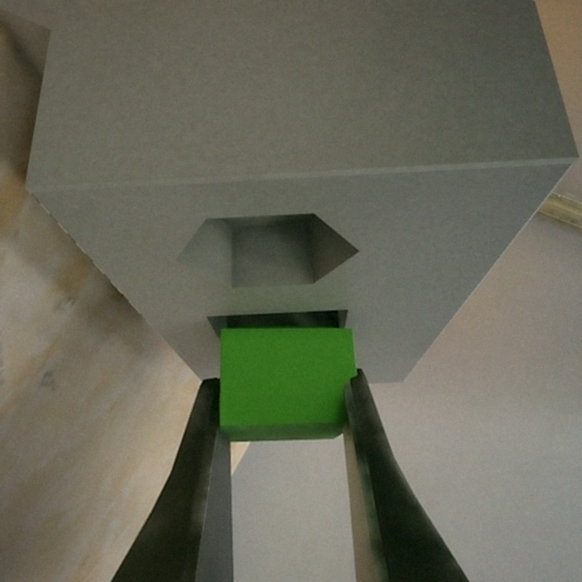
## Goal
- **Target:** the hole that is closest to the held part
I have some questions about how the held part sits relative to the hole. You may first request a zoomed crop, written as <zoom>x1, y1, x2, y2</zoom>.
<zoom>100, 260, 380, 540</zoom>
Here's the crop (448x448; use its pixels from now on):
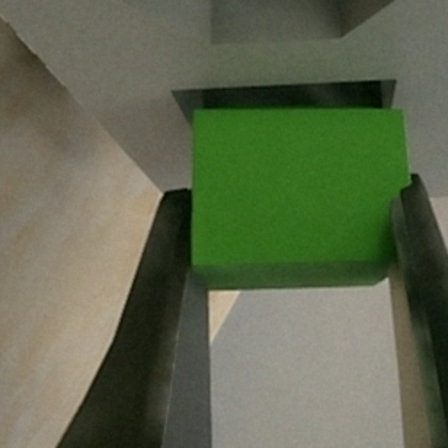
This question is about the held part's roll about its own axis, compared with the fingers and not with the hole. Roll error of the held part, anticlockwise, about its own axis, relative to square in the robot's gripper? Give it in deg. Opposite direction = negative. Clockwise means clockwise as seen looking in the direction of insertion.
-9
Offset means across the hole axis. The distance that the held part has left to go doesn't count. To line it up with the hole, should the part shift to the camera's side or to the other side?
the camera's side
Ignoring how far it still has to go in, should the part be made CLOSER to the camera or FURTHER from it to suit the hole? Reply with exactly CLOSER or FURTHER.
CLOSER
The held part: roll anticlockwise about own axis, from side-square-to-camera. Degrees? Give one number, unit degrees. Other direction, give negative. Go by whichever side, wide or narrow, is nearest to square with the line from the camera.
-6
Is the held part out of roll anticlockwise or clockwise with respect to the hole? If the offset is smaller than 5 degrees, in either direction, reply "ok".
Clockwise
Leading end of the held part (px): [289, 130]
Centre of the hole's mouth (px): [289, 117]
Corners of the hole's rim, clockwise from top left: [169, 90], [397, 78], [385, 140], [202, 148]
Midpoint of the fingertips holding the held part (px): [298, 229]
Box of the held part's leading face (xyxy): [208, 104, 382, 151]
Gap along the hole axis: 2 mm
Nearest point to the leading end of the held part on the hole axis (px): [289, 127]
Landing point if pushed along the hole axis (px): [288, 120]
